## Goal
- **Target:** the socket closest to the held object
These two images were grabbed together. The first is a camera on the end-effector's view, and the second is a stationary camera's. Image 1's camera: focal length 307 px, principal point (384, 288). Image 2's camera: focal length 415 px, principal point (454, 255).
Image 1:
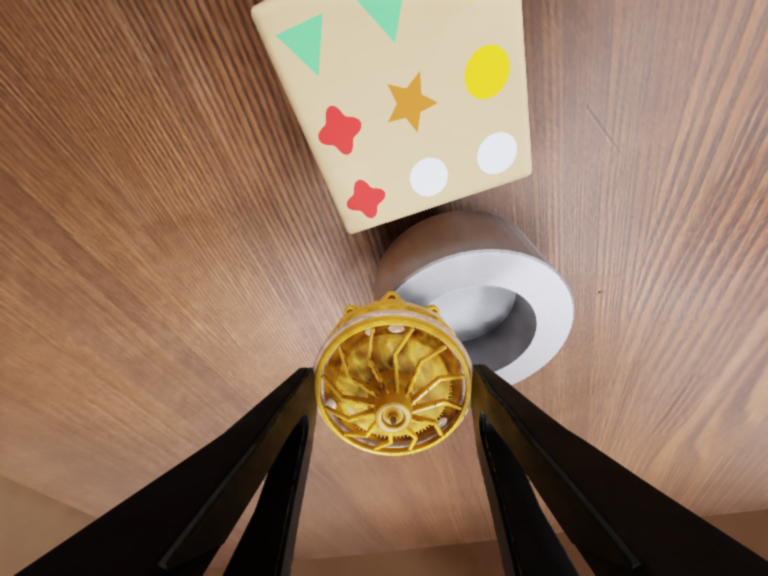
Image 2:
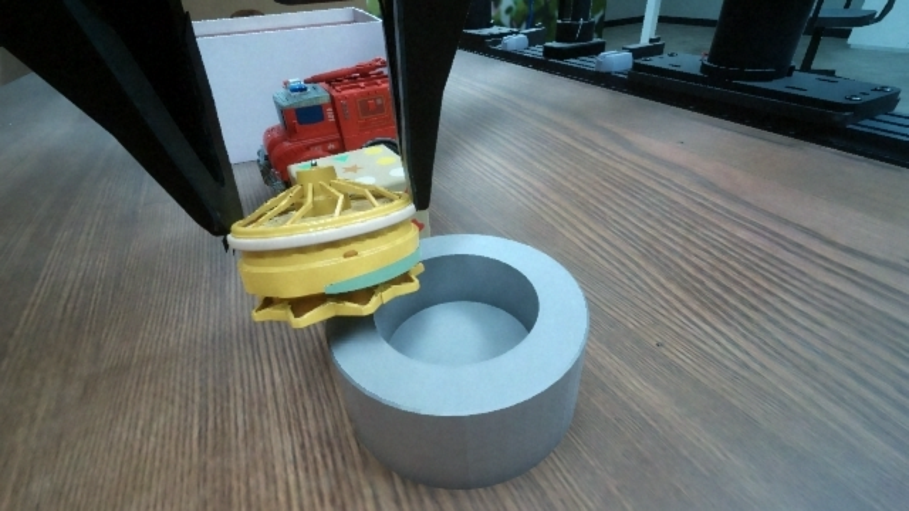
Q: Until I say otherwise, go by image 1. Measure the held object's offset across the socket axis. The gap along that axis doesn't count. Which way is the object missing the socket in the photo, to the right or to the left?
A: It's missing it to the left.
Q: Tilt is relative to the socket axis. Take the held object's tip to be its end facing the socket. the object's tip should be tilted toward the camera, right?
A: yes
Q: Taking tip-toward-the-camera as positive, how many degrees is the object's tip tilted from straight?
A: -19 degrees
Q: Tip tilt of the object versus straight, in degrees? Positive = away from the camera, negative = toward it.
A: +19°
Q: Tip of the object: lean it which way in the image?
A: Right
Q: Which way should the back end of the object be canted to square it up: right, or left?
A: It should be canted left.
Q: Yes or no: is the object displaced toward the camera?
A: Yes
